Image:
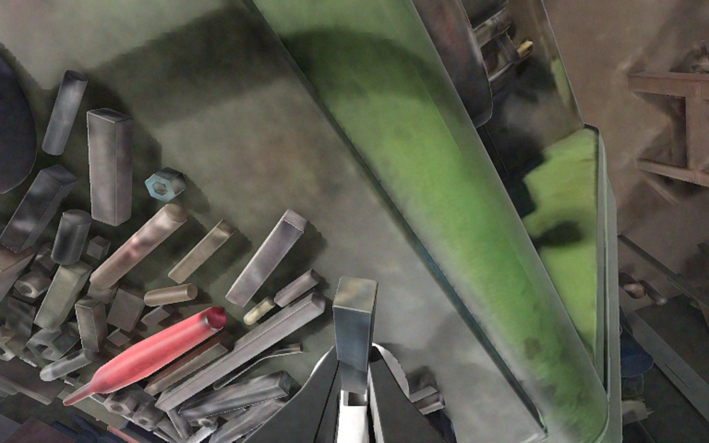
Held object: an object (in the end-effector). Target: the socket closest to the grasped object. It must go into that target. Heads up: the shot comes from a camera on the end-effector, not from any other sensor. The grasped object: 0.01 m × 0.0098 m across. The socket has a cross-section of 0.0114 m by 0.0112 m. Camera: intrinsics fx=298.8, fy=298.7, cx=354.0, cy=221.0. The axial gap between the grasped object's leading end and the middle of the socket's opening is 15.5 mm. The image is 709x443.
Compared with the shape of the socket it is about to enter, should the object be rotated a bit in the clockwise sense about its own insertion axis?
No

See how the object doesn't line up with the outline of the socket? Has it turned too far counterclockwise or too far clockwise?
clockwise

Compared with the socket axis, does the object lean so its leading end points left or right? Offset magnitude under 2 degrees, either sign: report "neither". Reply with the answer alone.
Left

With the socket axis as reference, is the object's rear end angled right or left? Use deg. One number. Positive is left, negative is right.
-6

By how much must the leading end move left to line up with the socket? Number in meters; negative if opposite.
0.001

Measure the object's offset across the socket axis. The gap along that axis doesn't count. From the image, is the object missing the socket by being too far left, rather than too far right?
No

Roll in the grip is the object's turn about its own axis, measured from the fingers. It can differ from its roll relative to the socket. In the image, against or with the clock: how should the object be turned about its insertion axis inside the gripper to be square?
against the clock

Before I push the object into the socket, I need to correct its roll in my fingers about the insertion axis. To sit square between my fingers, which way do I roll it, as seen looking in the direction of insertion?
Counterclockwise
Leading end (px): [355, 379]
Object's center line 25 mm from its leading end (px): [355, 351]
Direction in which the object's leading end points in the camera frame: [0.00, 0.72, 0.69]
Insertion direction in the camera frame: [0.11, 0.71, 0.69]
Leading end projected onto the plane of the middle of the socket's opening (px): [358, 391]
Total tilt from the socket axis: 6 degrees
